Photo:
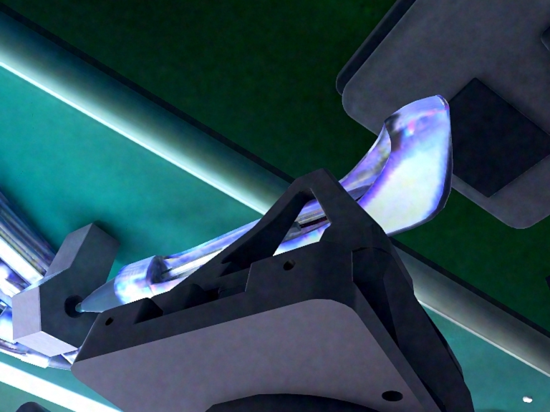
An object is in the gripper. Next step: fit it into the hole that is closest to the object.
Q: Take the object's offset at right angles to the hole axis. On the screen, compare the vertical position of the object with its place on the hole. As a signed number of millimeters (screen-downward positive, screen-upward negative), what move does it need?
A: -1.5 mm
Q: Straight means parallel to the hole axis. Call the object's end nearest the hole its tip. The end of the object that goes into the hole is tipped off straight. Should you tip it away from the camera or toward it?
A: away
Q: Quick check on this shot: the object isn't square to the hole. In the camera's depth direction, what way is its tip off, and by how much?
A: Toward the camera, 8°
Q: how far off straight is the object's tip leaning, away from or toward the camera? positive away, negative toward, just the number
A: -8°
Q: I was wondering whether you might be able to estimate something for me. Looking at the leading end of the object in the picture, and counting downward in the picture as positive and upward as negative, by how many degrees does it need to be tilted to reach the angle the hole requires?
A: -2°
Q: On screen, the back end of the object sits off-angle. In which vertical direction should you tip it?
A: Down
